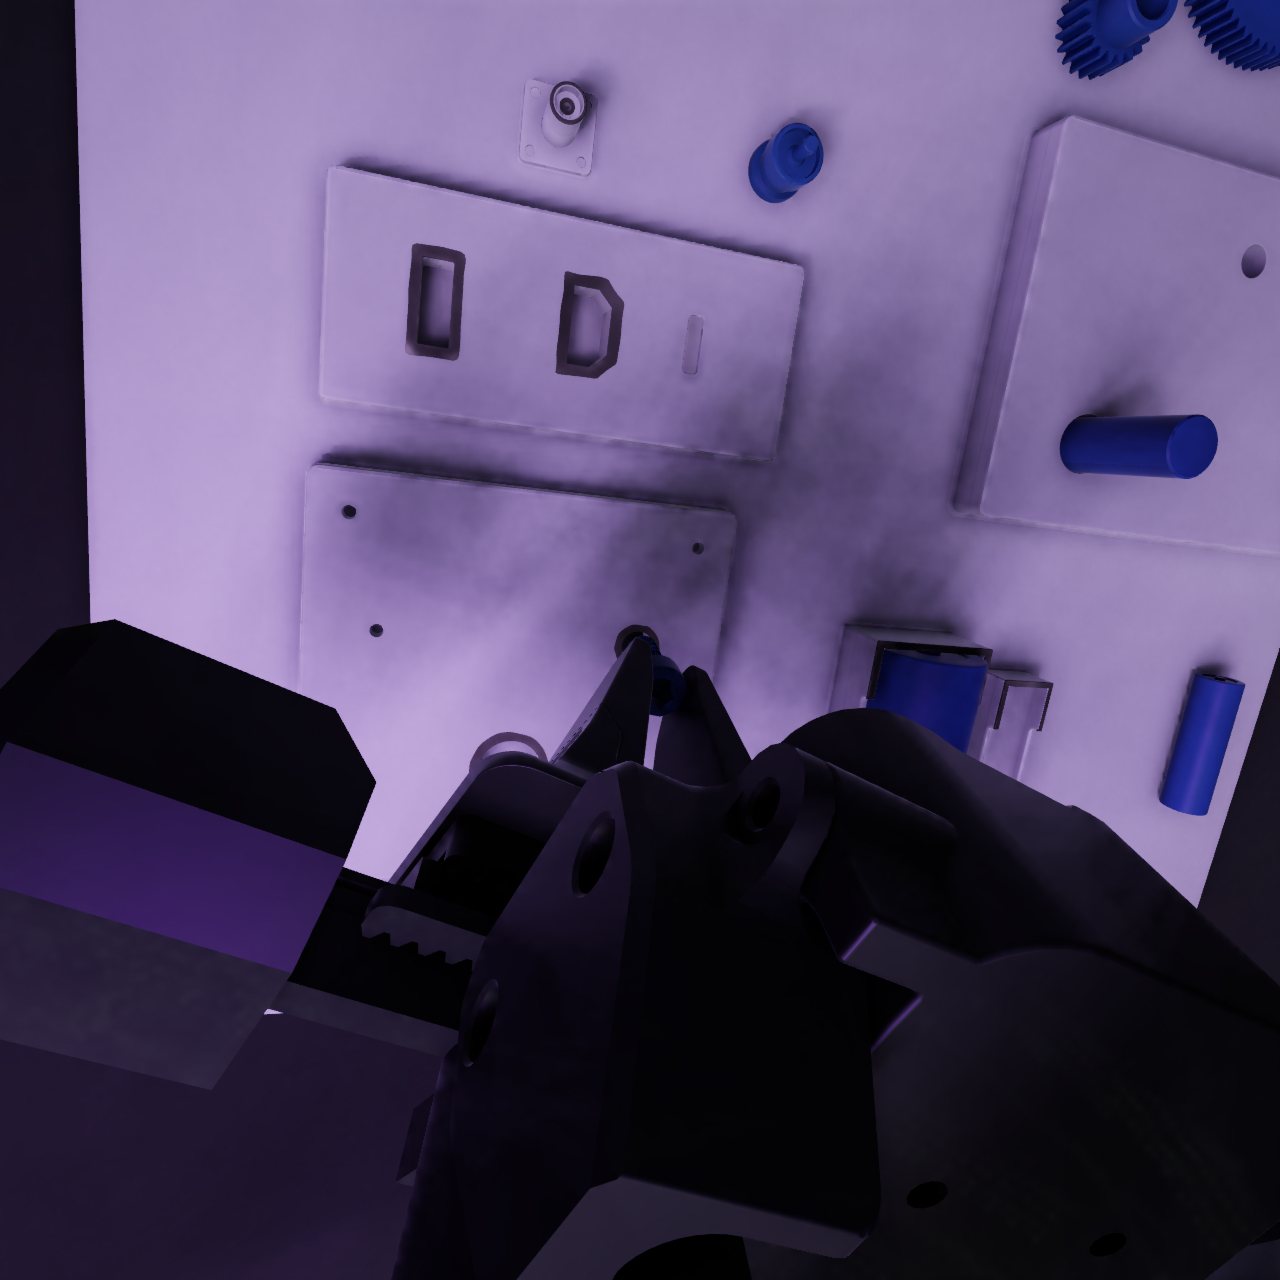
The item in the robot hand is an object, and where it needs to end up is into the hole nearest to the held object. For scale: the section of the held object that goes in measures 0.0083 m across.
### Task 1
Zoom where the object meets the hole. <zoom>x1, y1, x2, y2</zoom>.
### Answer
<zoom>590, 600, 700, 710</zoom>
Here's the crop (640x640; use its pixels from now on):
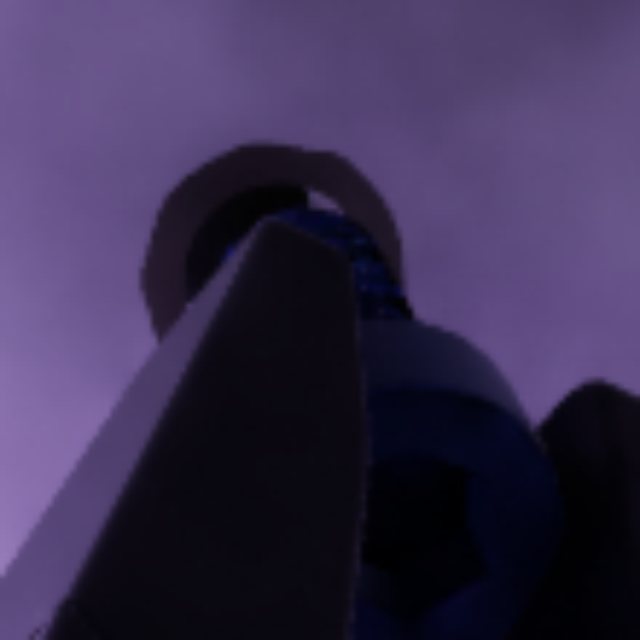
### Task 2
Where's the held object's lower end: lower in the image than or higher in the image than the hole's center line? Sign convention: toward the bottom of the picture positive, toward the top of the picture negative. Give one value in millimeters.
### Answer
-2.0
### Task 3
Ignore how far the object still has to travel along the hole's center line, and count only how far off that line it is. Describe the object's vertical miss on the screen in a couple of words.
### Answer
Too far up
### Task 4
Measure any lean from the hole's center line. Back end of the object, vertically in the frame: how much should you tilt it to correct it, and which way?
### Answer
4.7°, up
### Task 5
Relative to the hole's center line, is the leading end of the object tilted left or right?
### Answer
Right
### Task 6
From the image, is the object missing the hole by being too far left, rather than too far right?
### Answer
Yes
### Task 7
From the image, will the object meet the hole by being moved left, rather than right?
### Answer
No
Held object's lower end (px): [299, 287]
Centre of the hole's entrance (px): [273, 272]
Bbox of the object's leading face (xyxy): [209, 202, 388, 371]
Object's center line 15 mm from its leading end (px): [347, 406]
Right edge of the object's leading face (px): [388, 284]
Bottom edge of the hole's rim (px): [273, 362]
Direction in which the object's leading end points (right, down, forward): [-0.13, -0.33, 0.94]
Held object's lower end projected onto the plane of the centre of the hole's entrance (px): [247, 233]
